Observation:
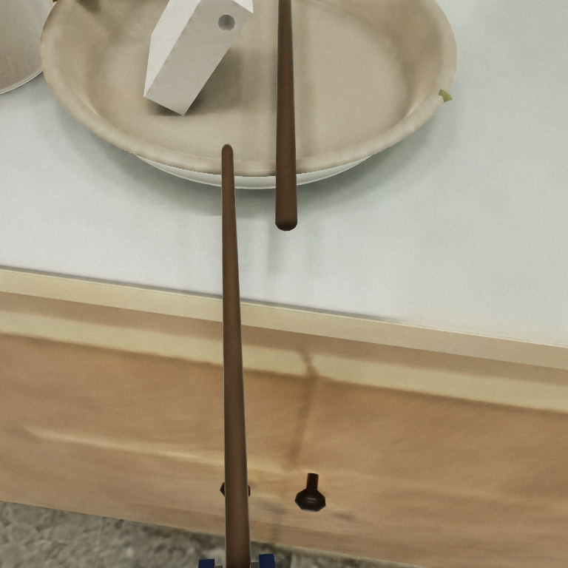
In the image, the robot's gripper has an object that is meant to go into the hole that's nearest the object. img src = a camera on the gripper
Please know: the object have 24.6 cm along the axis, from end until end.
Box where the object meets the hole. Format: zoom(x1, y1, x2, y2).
zoom(60, 0, 350, 290)
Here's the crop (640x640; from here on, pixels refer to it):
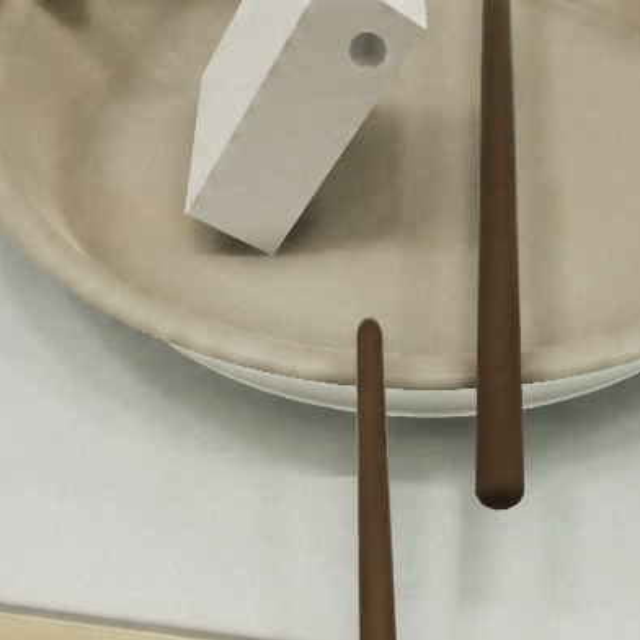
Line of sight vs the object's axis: 55.8°
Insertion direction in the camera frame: [-0.06, -0.84, 0.54]
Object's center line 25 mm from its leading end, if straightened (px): x=370, y=443
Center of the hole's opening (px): x=367, y=50
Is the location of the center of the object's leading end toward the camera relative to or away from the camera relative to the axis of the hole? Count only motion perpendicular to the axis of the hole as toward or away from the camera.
Away
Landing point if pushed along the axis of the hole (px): x=367, y=75
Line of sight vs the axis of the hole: 30.5°
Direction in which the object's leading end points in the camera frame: [-0.06, -0.94, 0.33]
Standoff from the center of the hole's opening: 67 mm
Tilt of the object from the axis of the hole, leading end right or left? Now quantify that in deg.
0.9° left
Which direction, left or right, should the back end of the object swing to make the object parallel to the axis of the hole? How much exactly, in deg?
0.9° left
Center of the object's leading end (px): x=369, y=323
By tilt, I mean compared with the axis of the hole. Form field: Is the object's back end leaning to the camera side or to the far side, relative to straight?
The back end leans 13.4° to the far side.
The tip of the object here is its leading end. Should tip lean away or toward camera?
away
